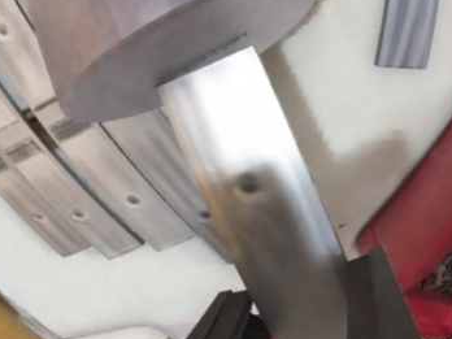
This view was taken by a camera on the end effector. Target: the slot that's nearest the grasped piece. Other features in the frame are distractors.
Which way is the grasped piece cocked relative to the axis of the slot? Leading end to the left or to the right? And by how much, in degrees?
6° right
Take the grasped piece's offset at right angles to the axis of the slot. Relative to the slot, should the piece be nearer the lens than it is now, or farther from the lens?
Farther
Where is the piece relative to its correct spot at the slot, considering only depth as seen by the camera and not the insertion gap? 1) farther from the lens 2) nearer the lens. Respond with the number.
2
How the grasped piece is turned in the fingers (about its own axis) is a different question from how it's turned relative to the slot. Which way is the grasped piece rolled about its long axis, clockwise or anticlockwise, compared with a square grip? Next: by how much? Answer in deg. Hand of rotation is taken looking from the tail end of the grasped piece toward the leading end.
5° clockwise
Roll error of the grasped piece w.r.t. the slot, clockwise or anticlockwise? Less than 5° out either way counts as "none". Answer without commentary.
none
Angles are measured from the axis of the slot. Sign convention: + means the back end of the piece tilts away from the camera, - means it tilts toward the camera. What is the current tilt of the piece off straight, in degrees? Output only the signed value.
+6
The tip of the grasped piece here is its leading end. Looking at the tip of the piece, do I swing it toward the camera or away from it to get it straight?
Away
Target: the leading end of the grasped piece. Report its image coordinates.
(205, 67)
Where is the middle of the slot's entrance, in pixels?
(200, 61)
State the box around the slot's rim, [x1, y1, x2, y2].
[151, 31, 248, 88]
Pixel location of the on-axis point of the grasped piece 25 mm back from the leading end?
(236, 143)
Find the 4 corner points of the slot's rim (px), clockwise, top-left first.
(151, 87), (245, 31), (248, 35), (159, 88)
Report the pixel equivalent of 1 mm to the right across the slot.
3.2
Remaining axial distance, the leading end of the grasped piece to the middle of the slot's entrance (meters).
0.003 m
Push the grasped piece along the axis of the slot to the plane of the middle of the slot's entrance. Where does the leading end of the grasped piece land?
(200, 59)
